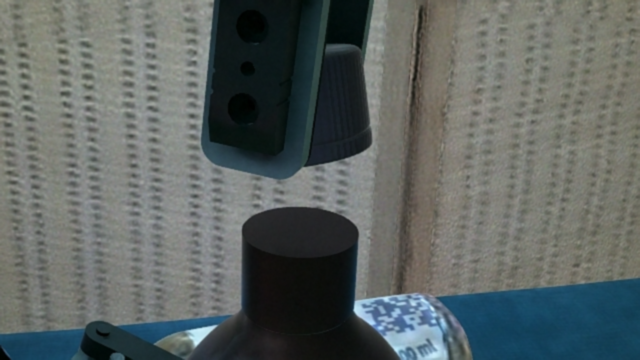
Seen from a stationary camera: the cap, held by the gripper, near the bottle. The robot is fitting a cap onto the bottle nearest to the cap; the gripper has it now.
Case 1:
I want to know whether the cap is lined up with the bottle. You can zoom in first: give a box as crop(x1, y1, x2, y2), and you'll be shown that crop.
crop(190, 80, 440, 330)
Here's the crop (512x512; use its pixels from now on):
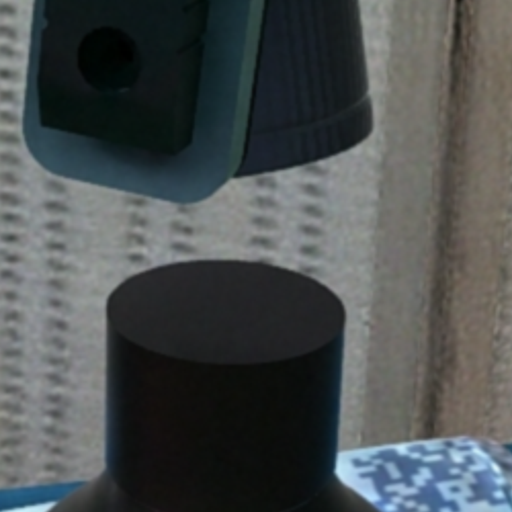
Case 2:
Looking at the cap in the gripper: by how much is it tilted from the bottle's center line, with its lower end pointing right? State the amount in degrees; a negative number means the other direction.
9
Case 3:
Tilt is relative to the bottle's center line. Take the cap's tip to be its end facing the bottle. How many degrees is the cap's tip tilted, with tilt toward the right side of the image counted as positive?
9°
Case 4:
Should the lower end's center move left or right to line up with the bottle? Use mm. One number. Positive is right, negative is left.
0.7
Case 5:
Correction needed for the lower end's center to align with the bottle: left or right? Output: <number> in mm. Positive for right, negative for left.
0.7
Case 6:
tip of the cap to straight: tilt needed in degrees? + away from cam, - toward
+8°
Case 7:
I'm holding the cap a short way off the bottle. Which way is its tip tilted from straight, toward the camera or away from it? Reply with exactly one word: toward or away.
toward
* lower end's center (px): (228, 148)
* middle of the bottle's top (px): (226, 307)
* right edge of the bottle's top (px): (346, 313)
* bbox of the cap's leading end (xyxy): [82, 114, 374, 187]
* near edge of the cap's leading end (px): (222, 184)
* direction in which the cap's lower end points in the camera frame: [0.11, 0.96, 0.25]
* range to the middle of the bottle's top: 20.5 cm
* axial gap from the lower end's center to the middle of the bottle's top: 19.8 mm
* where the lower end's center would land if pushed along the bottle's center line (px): (220, 307)
